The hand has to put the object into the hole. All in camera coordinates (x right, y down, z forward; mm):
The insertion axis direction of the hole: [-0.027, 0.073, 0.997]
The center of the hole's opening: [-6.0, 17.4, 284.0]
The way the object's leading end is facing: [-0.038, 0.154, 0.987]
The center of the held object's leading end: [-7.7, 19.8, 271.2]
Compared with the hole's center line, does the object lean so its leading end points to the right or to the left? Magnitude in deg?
left, 0.7°

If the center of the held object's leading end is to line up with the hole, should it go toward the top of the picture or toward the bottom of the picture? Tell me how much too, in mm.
up, 3.3 mm

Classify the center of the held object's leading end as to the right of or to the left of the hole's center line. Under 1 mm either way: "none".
left

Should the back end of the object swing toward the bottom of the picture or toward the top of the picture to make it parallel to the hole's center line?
down
